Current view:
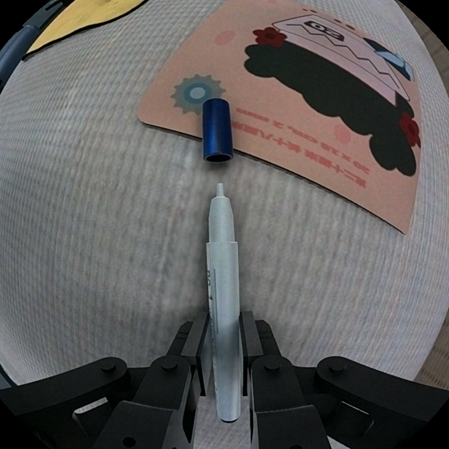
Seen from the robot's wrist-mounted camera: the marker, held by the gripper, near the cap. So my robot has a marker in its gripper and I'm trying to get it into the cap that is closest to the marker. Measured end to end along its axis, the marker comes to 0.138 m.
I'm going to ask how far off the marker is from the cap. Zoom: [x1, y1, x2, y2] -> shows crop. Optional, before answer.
[130, 120, 280, 270]
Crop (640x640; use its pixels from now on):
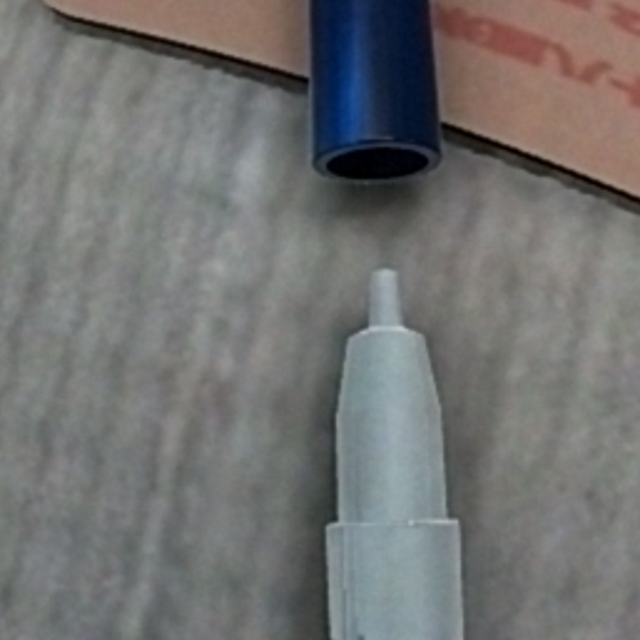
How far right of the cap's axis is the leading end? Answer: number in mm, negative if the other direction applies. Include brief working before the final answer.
Leading end at (384, 273), cap at (377, 164)
Gap along the axis ≈ 13.1 mm
Pushed straight in, it lands at (378, 157)
Its miss has a component of 0.9 px right
Scale that way ≈ 9.03 px/mm
Offset = 0.9 / 9.03 = 0.1 mm
Answer: 0.1
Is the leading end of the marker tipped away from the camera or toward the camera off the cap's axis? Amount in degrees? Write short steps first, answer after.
Leading end at (384, 273)
30 mm back along its center line: (393, 557)
If it were straight, that would be at (399, 554)
The difference has a component of 3.2 px toward the camera
At about 1.36 px/mm, that's 3.2 / 1.36 = 2.4 mm
Its tail end leans asin(2.4 / 30) = 5° that way, so its leading end points away from the camera
Answer: 5° away
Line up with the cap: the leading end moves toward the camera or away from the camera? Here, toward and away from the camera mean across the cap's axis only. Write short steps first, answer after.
Leading end at (384, 273), cap at (377, 164)
Gap along the axis ≈ 13.1 mm
Pushed straight in, it lands at (378, 157)
Its miss has a component of 6.6 px toward the camera
Scale that way ≈ 2.88 px/mm
Offset = 6.6 / 2.88 = 2.3 mm
Answer: away
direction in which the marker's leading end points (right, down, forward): [-0.04, -1.00, 0.07]
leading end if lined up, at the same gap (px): (383, 277)
